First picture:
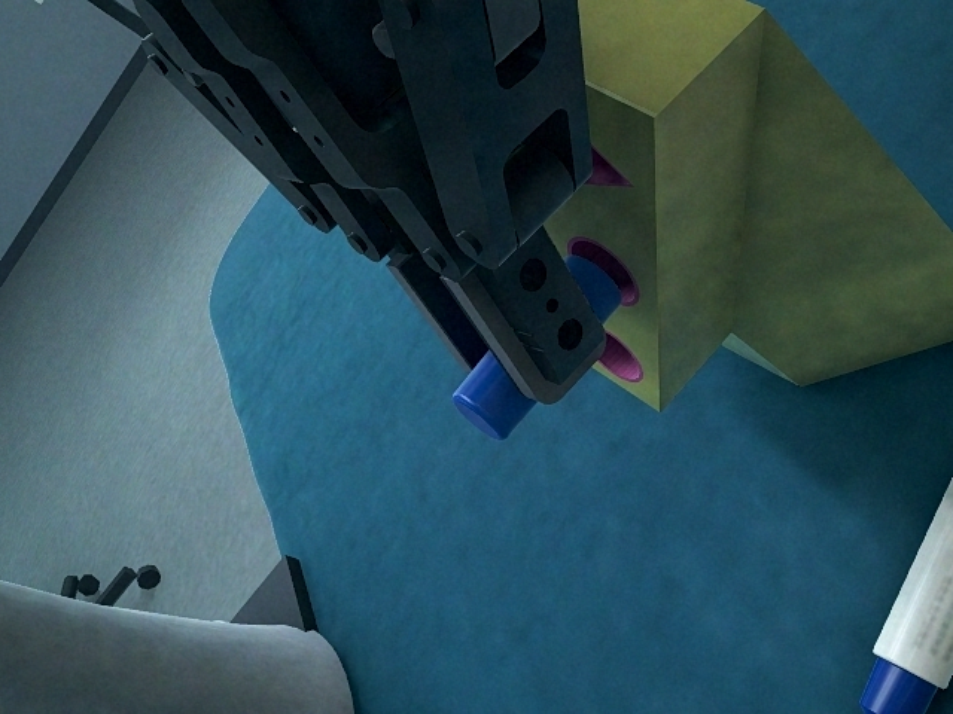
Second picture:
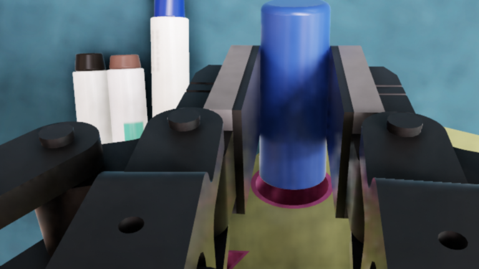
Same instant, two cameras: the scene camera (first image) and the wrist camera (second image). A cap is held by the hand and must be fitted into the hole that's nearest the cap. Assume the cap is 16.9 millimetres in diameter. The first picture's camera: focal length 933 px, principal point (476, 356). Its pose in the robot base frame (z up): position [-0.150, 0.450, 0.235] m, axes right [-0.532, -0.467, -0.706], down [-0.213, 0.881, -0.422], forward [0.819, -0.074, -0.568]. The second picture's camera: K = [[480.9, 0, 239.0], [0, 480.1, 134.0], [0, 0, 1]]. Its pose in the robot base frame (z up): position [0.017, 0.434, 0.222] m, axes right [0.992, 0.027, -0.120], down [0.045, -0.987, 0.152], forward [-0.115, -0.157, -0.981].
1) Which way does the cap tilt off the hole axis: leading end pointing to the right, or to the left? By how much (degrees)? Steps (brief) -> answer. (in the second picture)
Leading end at (292, 173)
30 mm back along its center line: (294, 59)
If it were straight, that would be at (294, 62)
The difference has a component of 0.4 px to the right
At about 4.4 px/mm, that's 0.4 / 4.4 = 0.1 mm
Its back end leans asin(0.1 / 30) = 0° that way
Answer: 0°
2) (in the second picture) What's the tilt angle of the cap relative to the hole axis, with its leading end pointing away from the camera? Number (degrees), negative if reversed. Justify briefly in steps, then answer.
If it were straight, the cap would be seen about 56° from end-on
It's seen about 61° from end-on
Its back end leans 61 - 56 = 5° further from the camera, so its leading end points nearer to the camera
Answer: -5
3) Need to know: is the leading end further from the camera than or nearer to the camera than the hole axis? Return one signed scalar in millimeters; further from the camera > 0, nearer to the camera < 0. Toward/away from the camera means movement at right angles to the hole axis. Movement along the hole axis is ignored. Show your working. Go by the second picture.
The second picture: leading end at (292, 173), hole at (291, 183)
The first picture: leading end at (592, 280), hole at (602, 272)
Let g be the gap along the axis, d the offset away from the second picture's camera, and s the offset to the right in the second picture
s ≈ 0.1 mm
In the second picture it looks 2.5 mm out along the axis: 0.82 g + 0.57 d = 2.5
In the first picture it looks -0.4 mm across the axis (right is positive): 0.84 d - 0.54 s = -0.4
Solving: g = 3.3 mm, d = -0.4 mm
Answer: -0.4
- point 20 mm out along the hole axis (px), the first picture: (546, 330)
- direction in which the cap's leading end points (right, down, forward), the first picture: [0.63, -0.74, 0.24]
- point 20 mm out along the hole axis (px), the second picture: (292, 114)
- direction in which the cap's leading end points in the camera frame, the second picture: [0.03, 0.91, 0.41]
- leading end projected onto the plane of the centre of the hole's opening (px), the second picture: (292, 184)
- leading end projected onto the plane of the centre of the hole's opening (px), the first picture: (601, 270)
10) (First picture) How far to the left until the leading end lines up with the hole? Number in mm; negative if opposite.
-0.4
